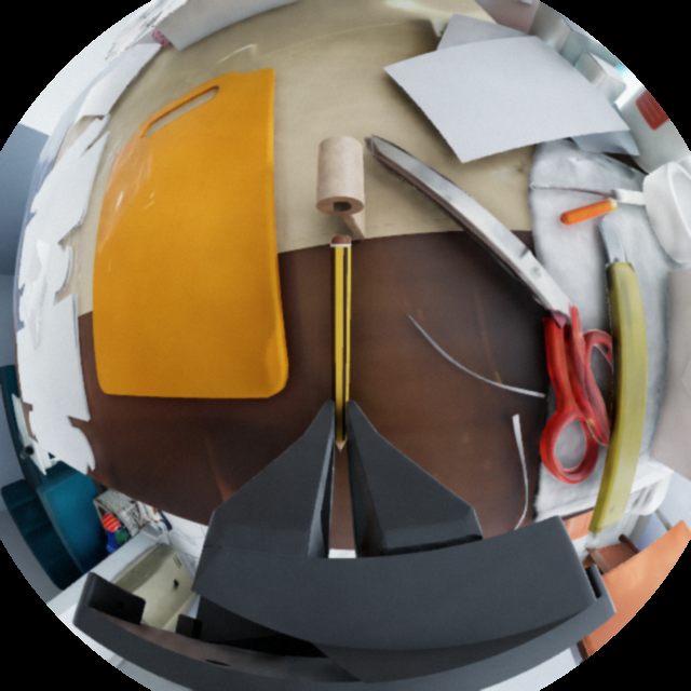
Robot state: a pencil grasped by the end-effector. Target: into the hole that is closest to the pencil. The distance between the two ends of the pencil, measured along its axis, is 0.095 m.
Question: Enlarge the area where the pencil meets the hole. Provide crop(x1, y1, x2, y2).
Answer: crop(250, 190, 390, 330)
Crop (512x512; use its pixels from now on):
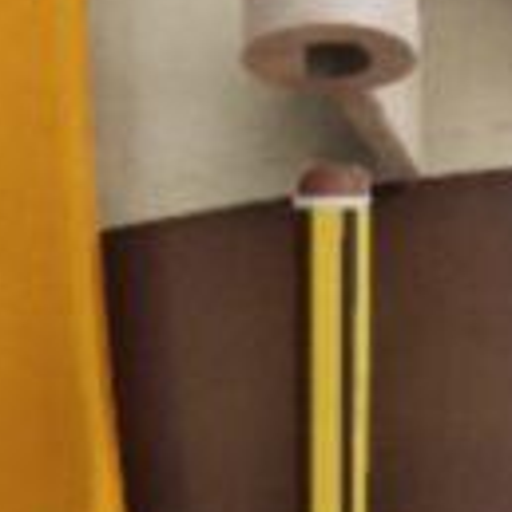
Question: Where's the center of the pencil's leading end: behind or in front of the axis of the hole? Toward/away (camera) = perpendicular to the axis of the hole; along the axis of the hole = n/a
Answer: Behind
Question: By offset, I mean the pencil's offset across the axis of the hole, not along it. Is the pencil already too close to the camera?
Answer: No
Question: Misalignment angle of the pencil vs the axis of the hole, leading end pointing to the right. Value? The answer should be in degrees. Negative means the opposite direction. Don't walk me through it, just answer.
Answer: 0
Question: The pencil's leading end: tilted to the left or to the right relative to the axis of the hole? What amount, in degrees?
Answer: 0 degrees
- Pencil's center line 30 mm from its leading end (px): (330, 474)
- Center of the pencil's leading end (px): (332, 165)
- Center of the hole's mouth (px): (329, 61)
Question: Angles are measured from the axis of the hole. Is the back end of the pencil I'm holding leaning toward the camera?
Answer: No.
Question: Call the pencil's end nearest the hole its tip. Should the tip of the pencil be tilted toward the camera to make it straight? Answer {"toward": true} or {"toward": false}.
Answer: {"toward": false}
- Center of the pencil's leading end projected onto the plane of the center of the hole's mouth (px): (332, 83)
